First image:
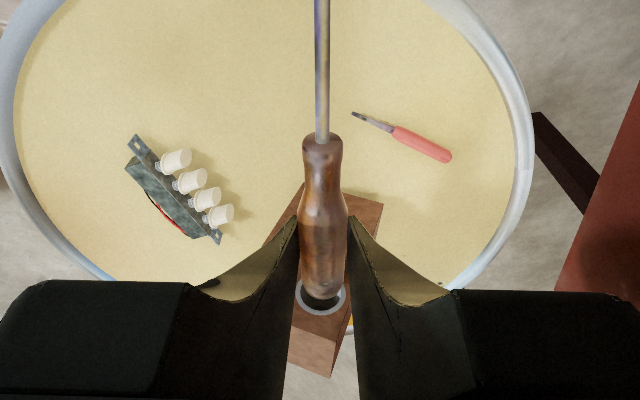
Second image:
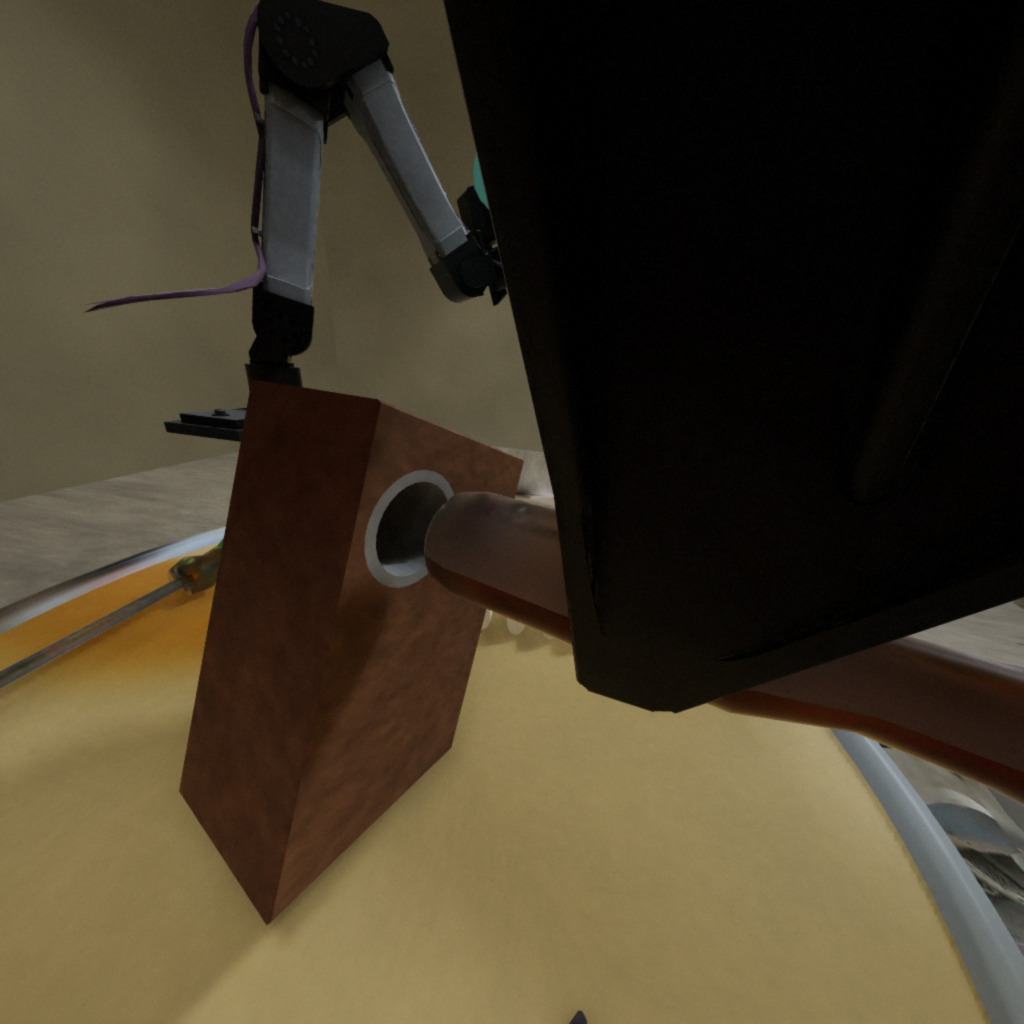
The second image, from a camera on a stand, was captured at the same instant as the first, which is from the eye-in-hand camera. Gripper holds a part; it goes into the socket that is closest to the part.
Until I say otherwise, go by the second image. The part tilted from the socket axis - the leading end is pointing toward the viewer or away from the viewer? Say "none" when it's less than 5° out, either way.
none
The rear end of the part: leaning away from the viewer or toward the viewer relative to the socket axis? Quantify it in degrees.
Away, 3°
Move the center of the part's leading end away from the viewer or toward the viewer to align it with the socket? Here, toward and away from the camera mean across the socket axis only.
Away
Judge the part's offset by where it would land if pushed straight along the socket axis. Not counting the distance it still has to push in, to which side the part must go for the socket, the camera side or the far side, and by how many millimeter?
To the far side, 1.7 mm.
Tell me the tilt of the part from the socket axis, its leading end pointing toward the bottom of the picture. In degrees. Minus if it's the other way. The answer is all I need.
1
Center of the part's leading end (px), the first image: (322, 285)
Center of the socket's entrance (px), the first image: (320, 292)
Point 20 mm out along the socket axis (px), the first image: (322, 269)
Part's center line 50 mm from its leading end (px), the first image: (322, 213)
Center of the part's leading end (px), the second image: (449, 534)
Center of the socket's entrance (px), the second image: (417, 529)
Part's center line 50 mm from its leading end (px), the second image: (732, 632)
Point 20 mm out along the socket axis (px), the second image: (493, 558)
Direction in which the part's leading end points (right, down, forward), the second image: [-0.88, -0.25, 0.40]
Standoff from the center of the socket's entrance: 9.7 mm
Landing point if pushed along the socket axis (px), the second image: (414, 521)
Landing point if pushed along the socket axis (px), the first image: (321, 295)
